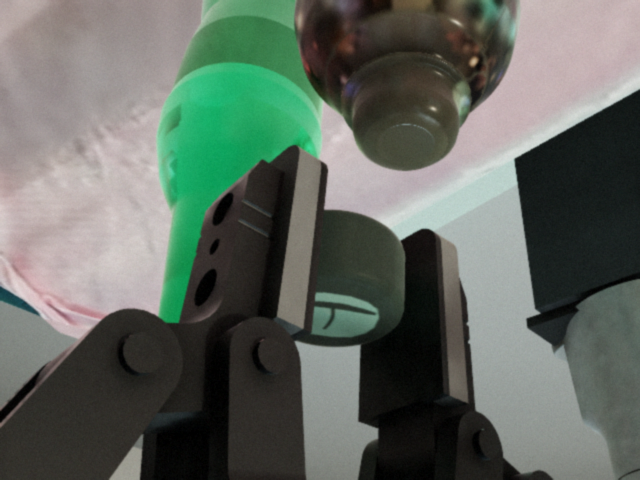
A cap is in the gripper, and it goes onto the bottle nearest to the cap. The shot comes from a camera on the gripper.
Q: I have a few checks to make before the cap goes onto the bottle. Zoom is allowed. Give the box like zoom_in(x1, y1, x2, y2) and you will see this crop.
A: zoom_in(200, 10, 530, 340)
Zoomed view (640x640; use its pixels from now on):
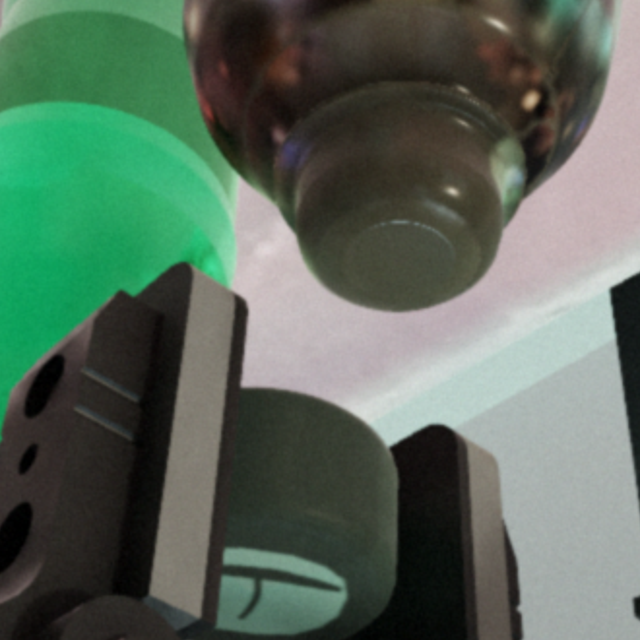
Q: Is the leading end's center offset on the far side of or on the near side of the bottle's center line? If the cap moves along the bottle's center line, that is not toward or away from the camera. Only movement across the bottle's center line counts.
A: Near side
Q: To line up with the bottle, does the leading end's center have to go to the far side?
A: Yes
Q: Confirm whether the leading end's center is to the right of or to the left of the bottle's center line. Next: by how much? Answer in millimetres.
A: Left, 14.8 mm
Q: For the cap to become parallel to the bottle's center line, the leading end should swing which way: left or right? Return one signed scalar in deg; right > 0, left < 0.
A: +1
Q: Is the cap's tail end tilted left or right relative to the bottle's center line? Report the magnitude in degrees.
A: Right, 1°
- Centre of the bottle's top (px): (398, 263)
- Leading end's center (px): (260, 467)
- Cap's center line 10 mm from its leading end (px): (255, 548)
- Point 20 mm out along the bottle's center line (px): (398, 388)
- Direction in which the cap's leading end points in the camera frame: [0.06, -0.81, 0.59]
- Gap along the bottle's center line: 35.1 mm
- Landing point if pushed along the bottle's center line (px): (278, 232)
